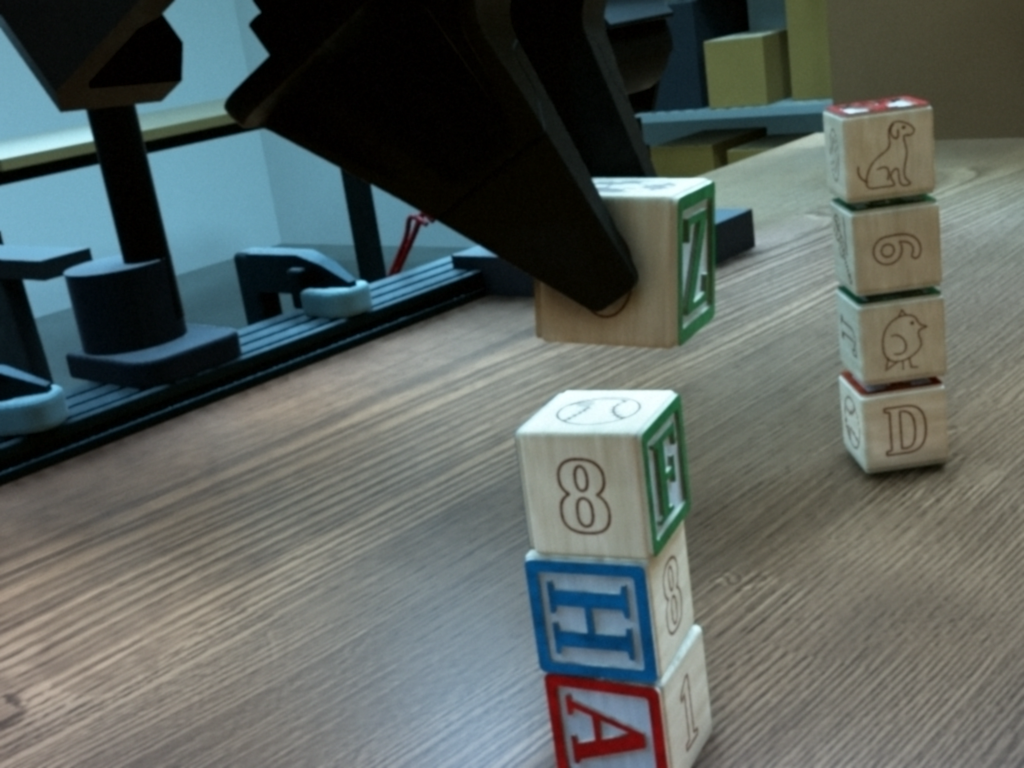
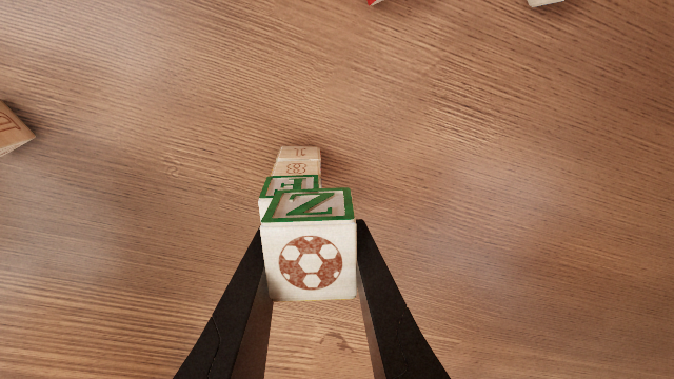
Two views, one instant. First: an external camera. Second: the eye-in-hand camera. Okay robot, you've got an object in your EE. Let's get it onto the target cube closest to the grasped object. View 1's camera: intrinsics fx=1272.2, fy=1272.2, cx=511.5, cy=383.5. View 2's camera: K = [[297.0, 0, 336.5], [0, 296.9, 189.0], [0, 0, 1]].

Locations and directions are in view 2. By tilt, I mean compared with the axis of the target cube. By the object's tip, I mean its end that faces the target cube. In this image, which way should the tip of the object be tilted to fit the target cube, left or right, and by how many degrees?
Left, 4 degrees

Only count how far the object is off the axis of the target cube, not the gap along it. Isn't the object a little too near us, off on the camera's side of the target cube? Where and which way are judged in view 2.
Yes

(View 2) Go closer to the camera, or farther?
Farther.

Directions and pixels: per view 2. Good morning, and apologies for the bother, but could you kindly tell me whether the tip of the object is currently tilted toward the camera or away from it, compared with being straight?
Away

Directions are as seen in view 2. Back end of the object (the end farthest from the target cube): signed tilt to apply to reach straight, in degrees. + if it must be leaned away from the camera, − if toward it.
4°

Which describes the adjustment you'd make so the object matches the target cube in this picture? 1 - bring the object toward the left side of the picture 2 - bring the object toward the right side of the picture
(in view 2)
1

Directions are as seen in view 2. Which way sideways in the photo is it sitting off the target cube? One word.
right

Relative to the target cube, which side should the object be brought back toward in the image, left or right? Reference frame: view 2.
Left
